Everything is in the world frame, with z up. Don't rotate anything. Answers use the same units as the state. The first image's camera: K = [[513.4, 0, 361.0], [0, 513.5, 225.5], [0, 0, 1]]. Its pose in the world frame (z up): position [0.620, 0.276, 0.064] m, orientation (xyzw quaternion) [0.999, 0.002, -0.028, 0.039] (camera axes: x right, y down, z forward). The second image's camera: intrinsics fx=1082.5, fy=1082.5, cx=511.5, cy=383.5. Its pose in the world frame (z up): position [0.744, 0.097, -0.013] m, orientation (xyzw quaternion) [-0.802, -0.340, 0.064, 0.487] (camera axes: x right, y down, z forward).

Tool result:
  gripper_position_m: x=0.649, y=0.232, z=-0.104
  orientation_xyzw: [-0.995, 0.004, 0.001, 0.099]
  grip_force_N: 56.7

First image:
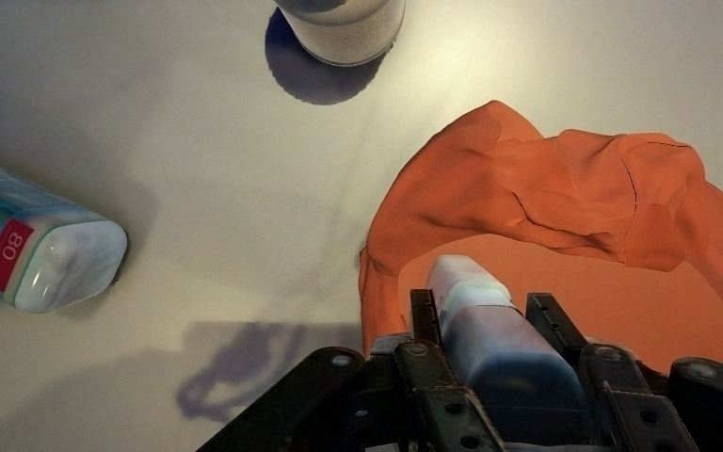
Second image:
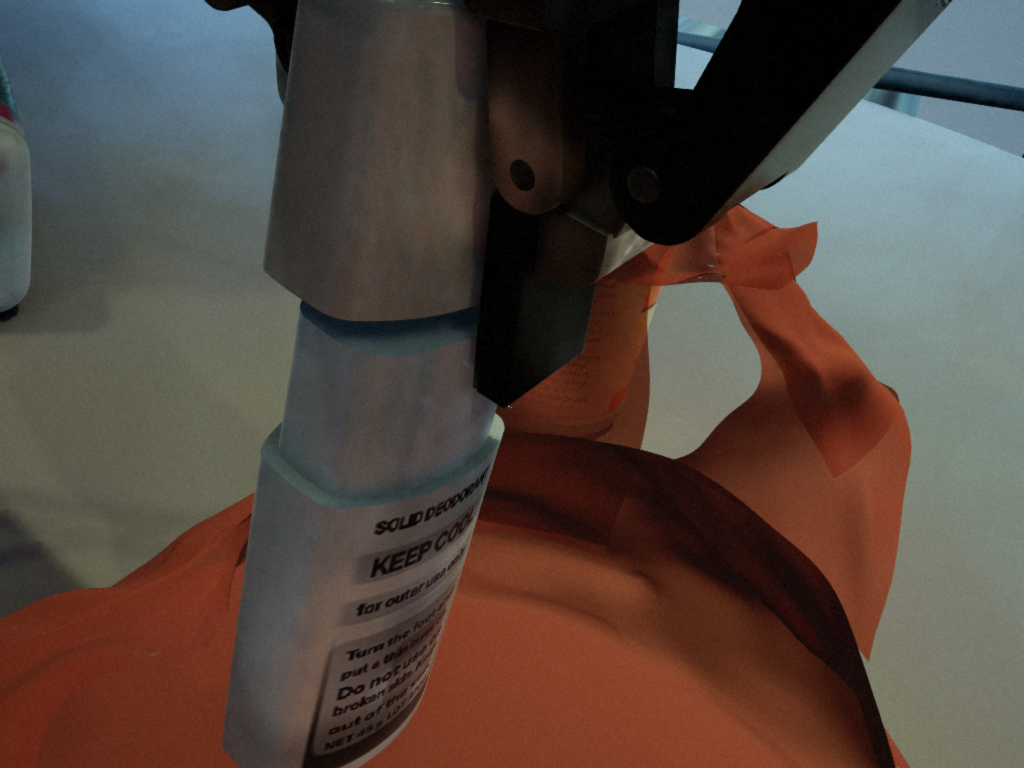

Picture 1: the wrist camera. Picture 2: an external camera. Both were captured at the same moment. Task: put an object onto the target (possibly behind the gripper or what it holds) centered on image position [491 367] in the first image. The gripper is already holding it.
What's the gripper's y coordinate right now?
0.232
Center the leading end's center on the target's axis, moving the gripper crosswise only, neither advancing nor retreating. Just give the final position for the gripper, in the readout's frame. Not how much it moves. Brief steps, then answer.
Now at x=0.649, y=0.232, z=-0.104
Move by x=0.003, y=0.001, z=0.000
x: 0.649 + 0.003 = 0.652
y: 0.232 + 0.001 = 0.233
z: -0.104 + 0.000 = -0.104
Answer: x=0.652, y=0.233, z=-0.104
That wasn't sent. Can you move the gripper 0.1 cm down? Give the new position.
x=0.649, y=0.232, z=-0.105
